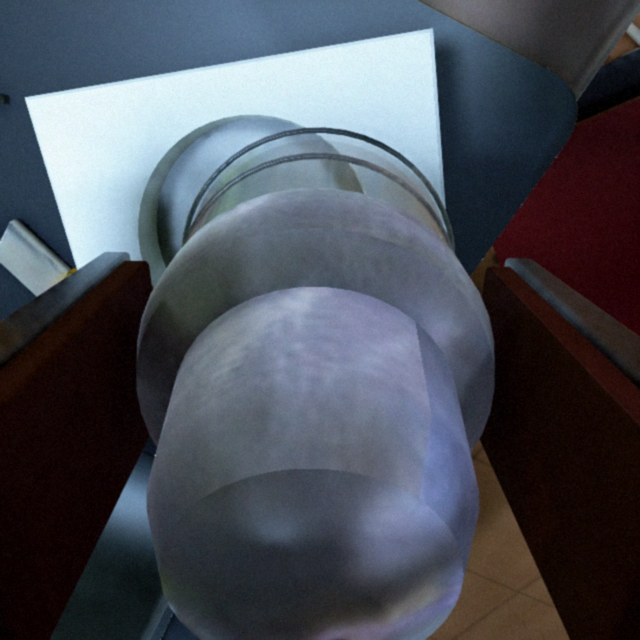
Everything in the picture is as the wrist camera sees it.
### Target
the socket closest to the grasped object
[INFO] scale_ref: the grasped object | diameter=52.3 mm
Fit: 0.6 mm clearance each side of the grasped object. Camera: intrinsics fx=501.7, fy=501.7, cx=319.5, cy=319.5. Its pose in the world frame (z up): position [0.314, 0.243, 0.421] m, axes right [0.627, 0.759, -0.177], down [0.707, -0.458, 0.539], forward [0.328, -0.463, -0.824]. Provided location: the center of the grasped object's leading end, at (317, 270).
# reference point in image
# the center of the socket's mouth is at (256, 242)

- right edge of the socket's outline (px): (375, 242)
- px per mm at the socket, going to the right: 4.4
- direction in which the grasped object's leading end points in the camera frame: [0.00, -0.44, 0.90]
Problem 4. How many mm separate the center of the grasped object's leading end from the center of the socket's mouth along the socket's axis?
Hard to tell when looking along the axis: about 7 to 19 mm. A side view would settle it.
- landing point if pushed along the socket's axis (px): (319, 253)
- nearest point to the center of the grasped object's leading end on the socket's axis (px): (244, 257)
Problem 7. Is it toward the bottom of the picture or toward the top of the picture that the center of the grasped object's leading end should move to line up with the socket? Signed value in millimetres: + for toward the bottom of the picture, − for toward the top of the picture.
-2.6
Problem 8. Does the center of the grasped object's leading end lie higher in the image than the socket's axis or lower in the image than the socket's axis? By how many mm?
lower, 2.6 mm
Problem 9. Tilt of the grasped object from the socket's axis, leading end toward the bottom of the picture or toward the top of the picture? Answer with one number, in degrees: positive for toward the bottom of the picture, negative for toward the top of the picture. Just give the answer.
-8
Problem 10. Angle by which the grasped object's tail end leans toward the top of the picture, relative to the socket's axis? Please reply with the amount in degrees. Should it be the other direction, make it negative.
-8
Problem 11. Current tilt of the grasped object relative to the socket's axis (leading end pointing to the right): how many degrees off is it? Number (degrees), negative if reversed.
-1
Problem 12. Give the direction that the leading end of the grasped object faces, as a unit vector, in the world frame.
[-0.01, -0.21, -0.98]
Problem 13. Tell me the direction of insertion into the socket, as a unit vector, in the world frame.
[0.10, -0.29, -0.95]
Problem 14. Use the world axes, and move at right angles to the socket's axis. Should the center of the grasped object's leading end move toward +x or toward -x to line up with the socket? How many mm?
-x, 10.8 mm
